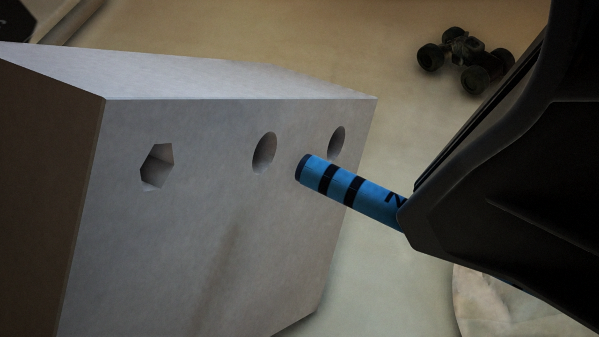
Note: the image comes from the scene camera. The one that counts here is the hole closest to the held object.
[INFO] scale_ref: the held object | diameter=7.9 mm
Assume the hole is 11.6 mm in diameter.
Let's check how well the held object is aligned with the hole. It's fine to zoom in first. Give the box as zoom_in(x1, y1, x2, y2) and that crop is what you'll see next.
zoom_in(200, 70, 400, 270)
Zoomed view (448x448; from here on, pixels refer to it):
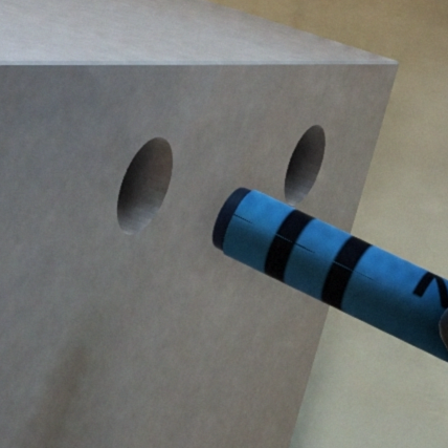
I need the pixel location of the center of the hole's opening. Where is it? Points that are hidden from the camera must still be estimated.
(145, 186)
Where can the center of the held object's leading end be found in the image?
(226, 216)
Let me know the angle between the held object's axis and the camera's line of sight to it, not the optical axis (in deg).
73.2 degrees
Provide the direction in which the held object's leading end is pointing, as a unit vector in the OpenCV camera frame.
[-0.86, -0.41, 0.29]
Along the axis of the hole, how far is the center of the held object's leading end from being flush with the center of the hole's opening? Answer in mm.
10.8 mm
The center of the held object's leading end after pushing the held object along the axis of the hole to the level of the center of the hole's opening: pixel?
(144, 185)
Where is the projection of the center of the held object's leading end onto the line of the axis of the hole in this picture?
(227, 216)
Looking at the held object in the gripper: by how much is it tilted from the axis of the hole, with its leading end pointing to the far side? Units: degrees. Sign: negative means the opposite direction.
-6.6
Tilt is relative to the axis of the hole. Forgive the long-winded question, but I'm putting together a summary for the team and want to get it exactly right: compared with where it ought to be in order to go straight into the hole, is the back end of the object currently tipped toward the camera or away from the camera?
Away
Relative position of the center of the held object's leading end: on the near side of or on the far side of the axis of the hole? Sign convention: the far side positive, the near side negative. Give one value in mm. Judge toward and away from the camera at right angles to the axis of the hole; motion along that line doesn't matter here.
-0.3
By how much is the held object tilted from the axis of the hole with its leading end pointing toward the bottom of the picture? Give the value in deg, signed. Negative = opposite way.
-4.7
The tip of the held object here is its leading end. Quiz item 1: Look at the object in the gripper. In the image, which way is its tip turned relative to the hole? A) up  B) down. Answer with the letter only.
A
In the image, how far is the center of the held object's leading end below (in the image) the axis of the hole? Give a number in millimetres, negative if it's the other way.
-0.1
